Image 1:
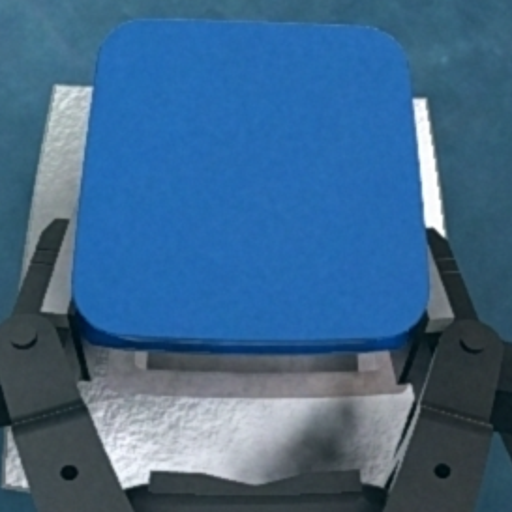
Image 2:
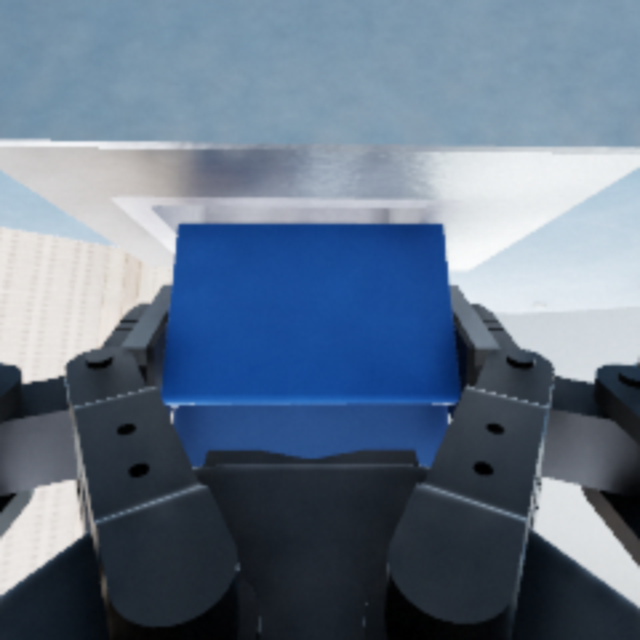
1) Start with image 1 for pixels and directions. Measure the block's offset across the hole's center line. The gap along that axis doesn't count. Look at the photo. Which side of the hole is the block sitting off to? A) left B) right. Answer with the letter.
A

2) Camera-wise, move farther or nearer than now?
Nearer

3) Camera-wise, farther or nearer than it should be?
Farther

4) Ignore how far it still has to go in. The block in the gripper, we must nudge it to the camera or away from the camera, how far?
To the camera, 2.8 mm.

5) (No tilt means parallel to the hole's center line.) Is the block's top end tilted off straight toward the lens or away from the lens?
Toward the lens, 5.4 degrees.
